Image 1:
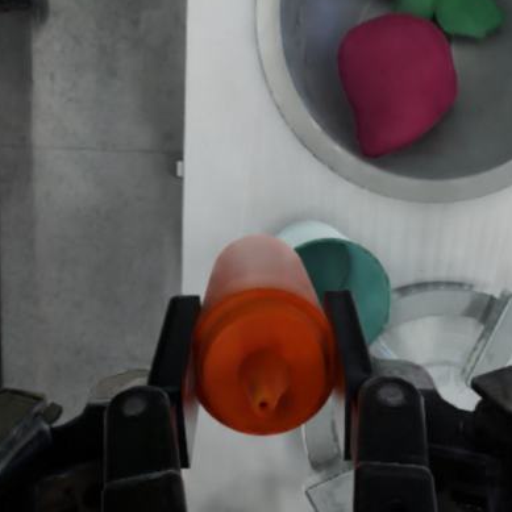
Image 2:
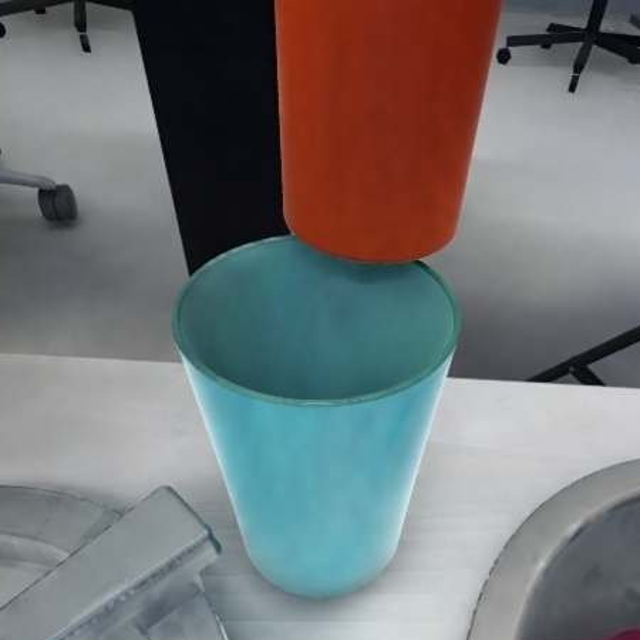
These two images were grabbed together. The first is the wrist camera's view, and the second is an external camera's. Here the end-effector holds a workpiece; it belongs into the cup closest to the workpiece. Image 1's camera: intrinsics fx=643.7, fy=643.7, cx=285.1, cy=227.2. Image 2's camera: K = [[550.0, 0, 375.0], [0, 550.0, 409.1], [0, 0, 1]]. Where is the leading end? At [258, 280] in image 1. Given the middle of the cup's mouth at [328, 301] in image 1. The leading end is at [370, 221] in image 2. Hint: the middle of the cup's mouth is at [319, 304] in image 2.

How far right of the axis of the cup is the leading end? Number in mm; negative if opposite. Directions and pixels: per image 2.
+9
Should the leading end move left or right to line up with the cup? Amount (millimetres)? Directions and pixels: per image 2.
Left, 9 mm
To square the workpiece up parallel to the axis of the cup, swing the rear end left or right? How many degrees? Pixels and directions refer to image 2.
Left, 1°
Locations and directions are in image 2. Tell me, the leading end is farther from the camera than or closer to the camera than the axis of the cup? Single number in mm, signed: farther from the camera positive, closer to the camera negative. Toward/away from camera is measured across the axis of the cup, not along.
+25
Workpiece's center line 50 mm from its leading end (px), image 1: [261, 320]
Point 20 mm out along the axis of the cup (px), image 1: [336, 318]
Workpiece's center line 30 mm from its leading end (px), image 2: [384, 42]
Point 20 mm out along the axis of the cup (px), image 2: [317, 184]
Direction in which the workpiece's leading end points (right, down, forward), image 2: [-0.08, 0.70, 0.70]
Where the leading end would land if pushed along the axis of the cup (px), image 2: [370, 231]
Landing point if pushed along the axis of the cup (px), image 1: [258, 279]
